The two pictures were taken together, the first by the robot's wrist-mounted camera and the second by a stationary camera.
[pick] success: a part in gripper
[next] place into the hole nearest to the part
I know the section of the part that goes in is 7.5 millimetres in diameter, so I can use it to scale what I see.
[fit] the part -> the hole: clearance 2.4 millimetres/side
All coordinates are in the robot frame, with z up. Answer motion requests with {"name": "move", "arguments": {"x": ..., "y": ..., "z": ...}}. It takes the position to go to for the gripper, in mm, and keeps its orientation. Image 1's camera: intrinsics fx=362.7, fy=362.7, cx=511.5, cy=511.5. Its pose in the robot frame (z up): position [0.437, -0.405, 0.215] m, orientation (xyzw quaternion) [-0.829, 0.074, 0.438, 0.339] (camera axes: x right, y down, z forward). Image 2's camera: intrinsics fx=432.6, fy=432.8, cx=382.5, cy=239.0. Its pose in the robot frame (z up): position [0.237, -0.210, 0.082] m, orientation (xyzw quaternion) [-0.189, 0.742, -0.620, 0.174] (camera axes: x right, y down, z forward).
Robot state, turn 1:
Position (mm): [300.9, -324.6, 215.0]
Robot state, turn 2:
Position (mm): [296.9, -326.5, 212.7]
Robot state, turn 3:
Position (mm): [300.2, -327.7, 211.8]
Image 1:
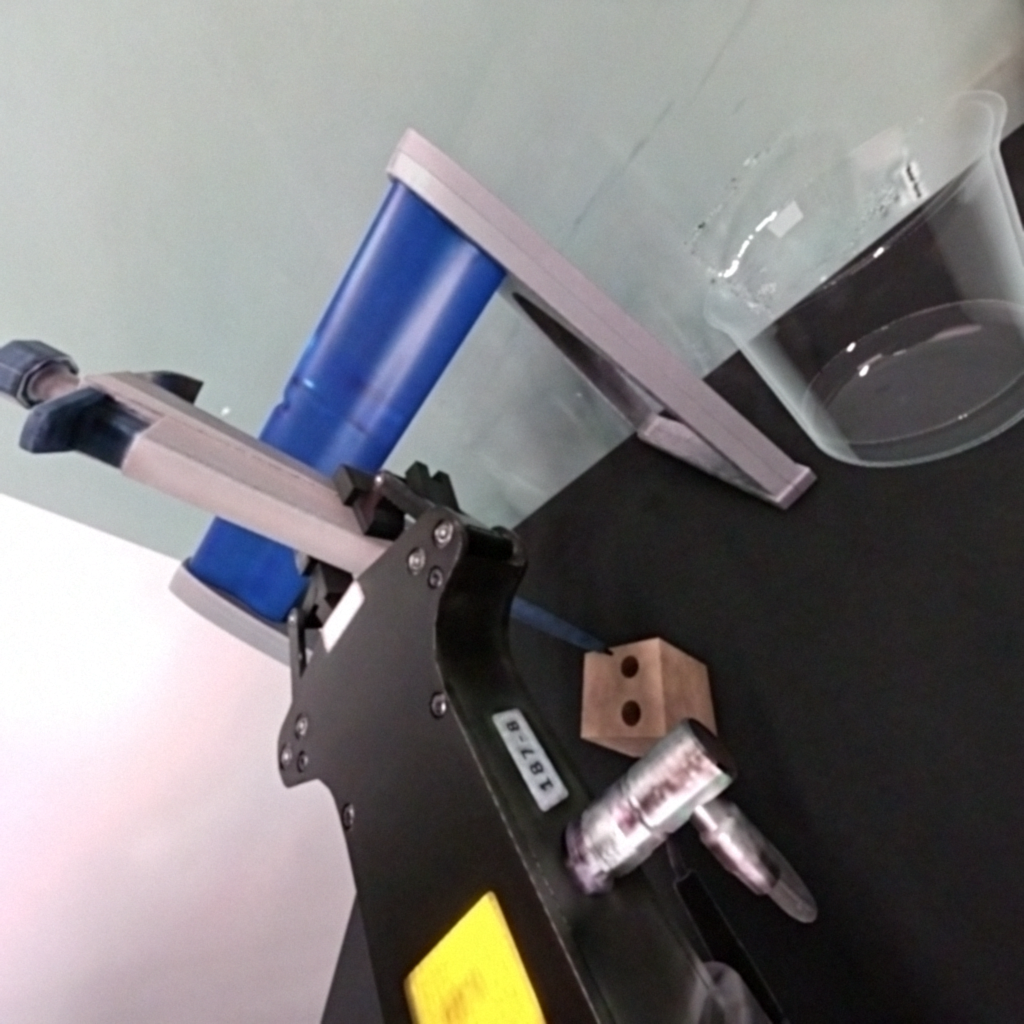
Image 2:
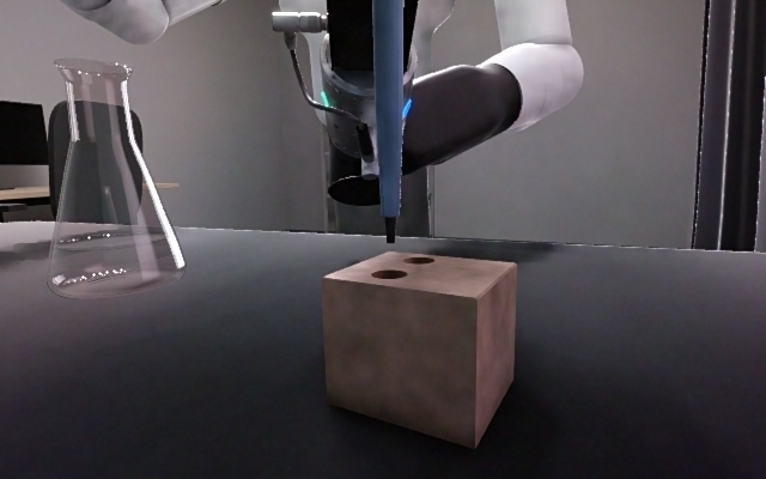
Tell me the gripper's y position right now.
-327.7 mm
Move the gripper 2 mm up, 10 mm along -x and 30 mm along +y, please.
{"name": "move", "arguments": {"x": 290.2, "y": -297.7, "z": 213.8}}
